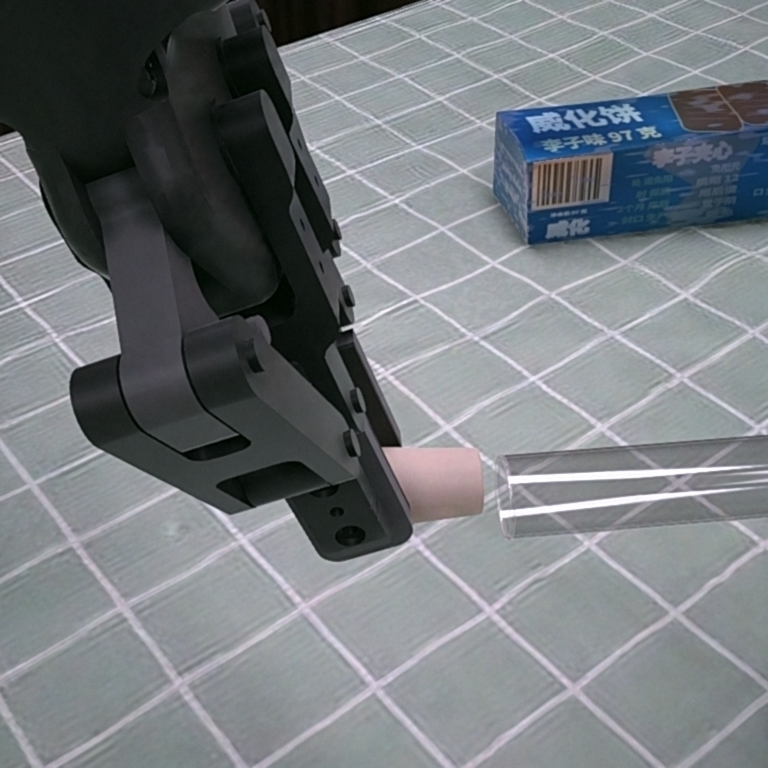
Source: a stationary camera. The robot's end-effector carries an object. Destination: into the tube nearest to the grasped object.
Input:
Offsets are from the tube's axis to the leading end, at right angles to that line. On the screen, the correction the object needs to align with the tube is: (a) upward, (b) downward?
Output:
(b) downward
